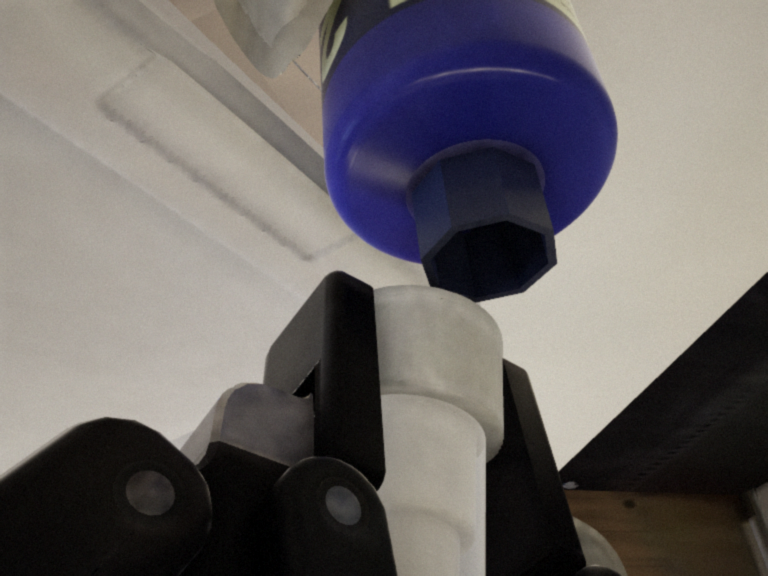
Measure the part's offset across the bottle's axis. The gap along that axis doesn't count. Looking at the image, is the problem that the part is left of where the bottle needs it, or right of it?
It's left of it.
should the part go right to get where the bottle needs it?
yes
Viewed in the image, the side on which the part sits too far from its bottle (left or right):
Left
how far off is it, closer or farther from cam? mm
farther, 6.2 mm
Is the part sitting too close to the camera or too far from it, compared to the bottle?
Too far
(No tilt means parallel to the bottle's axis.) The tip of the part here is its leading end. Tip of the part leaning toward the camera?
No
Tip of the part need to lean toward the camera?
Yes
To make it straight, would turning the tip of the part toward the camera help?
Yes
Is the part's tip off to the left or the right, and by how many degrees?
The right, 8.7°
